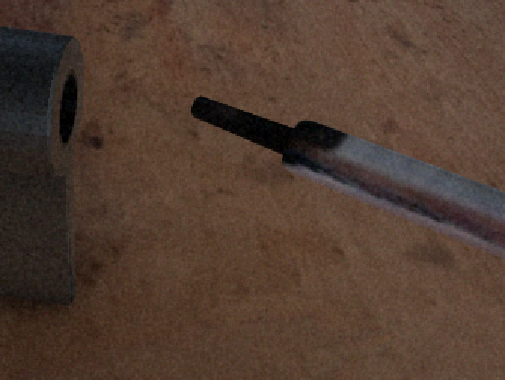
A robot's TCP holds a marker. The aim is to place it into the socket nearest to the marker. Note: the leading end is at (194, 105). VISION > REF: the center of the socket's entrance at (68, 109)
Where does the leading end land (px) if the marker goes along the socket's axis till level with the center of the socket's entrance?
(71, 87)

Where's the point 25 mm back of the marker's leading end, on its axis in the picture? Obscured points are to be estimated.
(328, 157)

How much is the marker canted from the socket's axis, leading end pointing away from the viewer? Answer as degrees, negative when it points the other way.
20

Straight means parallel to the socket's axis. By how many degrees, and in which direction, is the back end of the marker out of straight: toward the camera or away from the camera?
20°, toward the camera

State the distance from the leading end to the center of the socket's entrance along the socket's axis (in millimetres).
22.3

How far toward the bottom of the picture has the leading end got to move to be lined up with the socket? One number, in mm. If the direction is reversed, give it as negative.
3.9

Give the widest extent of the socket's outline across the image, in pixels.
69

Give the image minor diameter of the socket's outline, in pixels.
15
